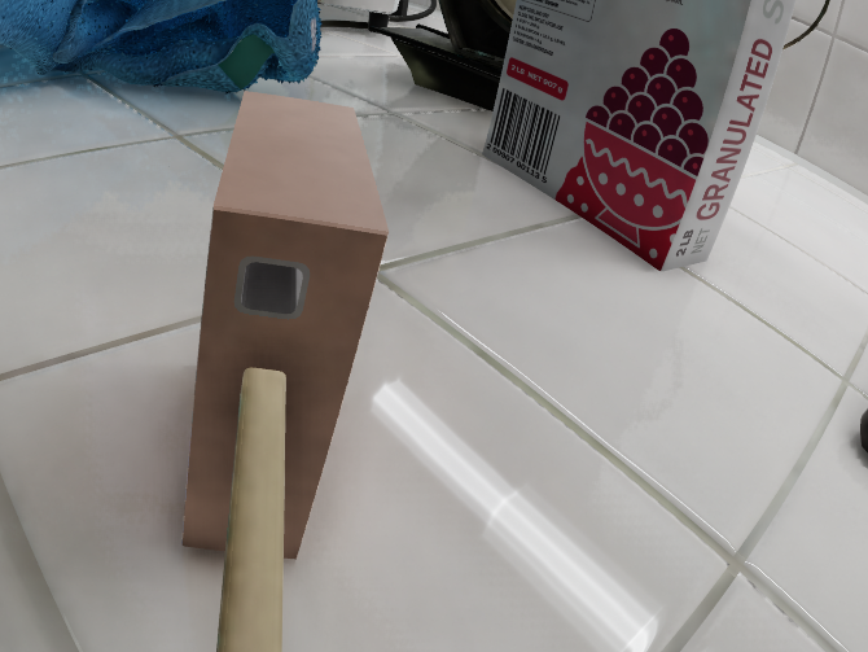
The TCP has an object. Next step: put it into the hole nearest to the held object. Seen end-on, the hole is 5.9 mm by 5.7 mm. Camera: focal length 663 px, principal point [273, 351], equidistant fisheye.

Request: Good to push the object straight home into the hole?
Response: No. Shift the object 2.9 mm toward the viewer. Then slide it straight in.
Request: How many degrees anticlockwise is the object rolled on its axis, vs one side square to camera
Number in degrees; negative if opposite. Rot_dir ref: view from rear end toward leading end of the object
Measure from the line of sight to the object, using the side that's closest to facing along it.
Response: -5.6
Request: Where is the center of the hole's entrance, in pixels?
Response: [271, 288]
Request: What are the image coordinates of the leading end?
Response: [262, 384]
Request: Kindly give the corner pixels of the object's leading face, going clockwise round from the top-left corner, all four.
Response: [244, 366], [287, 372], [280, 402], [239, 396]
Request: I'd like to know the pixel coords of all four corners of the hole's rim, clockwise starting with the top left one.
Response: [246, 260], [304, 269], [295, 315], [239, 307]
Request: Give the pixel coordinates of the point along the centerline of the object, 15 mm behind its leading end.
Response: [255, 515]
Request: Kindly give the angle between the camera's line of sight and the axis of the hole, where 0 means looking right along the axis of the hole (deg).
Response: 31.6°
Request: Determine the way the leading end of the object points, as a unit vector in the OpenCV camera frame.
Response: [0.02, -0.61, 0.79]
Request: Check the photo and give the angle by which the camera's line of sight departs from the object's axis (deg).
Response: 40.7°
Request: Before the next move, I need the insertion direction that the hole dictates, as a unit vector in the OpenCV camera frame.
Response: [0.03, -0.60, 0.80]
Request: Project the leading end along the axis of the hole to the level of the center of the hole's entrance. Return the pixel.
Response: [267, 312]
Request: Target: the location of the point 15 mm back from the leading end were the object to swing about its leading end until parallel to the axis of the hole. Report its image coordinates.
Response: [254, 513]
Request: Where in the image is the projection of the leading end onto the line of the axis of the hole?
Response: [267, 359]
